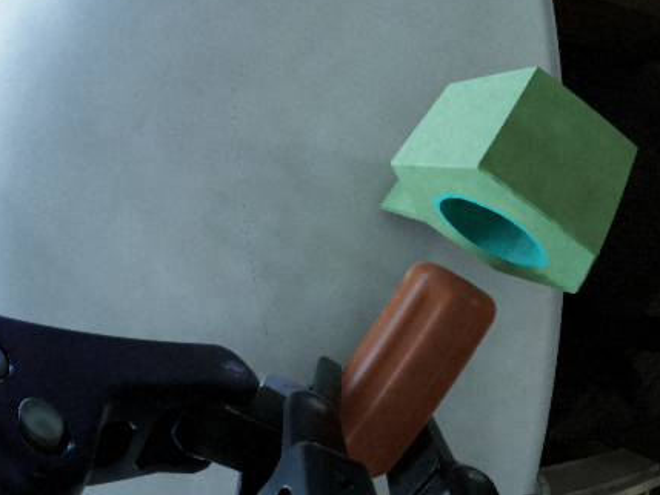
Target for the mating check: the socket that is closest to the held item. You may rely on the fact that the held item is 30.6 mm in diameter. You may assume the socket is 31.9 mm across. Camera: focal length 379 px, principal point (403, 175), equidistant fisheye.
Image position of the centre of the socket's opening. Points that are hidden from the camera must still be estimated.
(489, 233)
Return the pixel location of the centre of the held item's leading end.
(460, 280)
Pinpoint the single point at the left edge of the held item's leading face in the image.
(422, 258)
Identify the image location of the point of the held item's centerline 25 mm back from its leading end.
(416, 349)
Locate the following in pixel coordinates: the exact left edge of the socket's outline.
(439, 204)
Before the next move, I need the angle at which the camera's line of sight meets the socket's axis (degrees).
71.6
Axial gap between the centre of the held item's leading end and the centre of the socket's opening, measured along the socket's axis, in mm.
12 mm
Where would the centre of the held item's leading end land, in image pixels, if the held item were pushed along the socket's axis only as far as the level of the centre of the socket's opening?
(479, 249)
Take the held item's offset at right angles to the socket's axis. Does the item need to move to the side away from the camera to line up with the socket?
No
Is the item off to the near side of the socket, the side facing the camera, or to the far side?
far
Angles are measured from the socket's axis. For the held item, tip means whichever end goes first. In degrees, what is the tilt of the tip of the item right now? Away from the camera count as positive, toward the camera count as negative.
-4.4°
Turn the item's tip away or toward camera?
away
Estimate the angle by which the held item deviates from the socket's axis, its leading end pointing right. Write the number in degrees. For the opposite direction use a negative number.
-0.8
